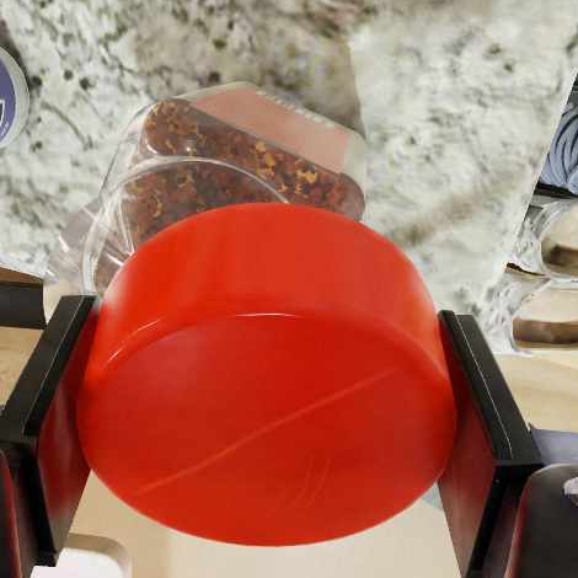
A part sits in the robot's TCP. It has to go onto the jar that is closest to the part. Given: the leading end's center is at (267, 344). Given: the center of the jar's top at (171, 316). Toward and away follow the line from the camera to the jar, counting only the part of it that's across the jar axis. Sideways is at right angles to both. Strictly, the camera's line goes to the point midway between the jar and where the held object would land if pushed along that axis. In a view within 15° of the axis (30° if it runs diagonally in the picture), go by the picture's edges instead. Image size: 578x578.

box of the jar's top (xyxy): [41, 181, 304, 435]
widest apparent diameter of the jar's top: 271 px
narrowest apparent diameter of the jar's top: 244 px
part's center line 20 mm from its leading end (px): (266, 438)
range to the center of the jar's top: 13.2 cm
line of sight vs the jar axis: 26 degrees
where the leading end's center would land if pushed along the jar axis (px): (275, 320)

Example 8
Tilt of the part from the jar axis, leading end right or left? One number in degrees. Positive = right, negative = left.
-15

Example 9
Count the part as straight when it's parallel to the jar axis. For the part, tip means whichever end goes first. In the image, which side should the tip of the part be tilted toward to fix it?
Right

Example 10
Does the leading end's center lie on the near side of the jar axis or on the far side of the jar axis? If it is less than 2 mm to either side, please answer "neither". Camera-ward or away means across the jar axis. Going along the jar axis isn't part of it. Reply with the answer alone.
near side

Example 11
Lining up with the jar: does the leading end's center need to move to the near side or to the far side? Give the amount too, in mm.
far side, 9 mm

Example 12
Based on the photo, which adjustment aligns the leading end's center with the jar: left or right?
left

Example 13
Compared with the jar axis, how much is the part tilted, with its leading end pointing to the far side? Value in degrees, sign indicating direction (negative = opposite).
-16
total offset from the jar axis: 20 mm
